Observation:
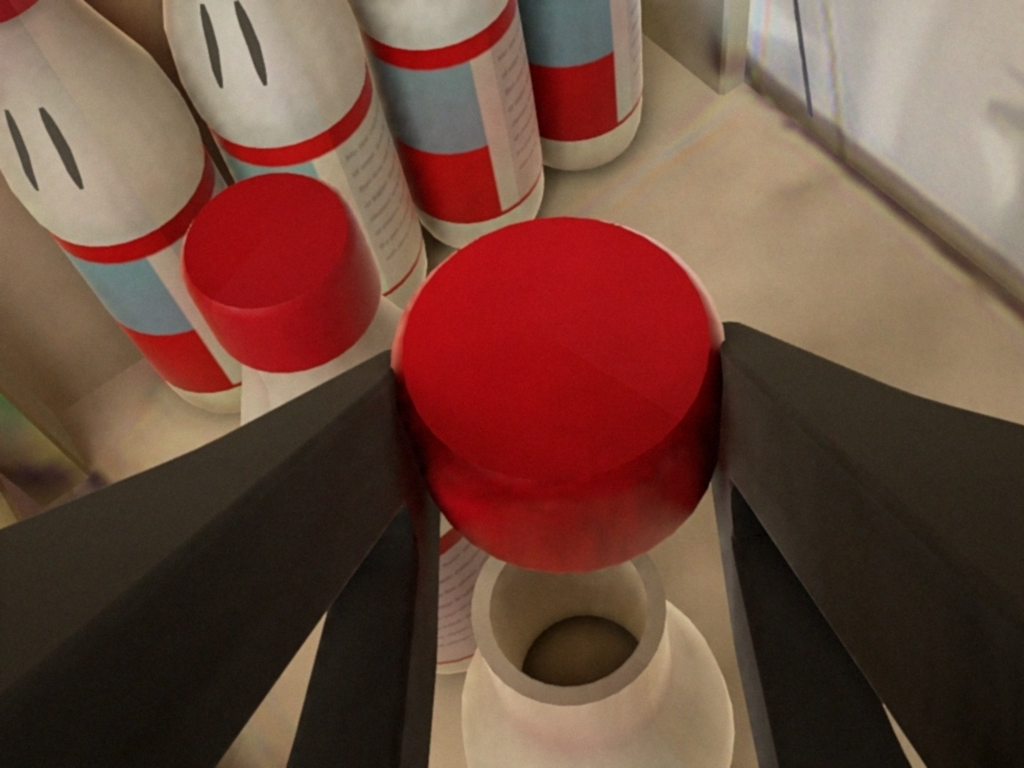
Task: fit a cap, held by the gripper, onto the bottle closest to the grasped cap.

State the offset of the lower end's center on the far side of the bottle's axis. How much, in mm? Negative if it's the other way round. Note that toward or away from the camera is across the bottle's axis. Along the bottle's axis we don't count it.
3.2

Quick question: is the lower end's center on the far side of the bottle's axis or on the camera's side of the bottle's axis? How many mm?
Far side, 3.2 mm

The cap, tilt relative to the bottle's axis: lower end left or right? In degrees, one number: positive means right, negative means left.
-1

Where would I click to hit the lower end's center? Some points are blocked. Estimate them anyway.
(567,430)

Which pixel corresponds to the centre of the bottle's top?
(567,607)

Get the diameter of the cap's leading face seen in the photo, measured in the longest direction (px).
303 px

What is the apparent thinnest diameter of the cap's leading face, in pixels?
269 px

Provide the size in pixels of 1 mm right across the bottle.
9.2

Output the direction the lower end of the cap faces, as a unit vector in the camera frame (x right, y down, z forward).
[0.11, 0.49, 0.87]

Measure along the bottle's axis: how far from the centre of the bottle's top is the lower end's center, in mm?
35.0 mm

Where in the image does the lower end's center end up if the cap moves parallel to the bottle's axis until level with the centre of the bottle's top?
(592,573)

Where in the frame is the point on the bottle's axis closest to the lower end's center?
(534,472)
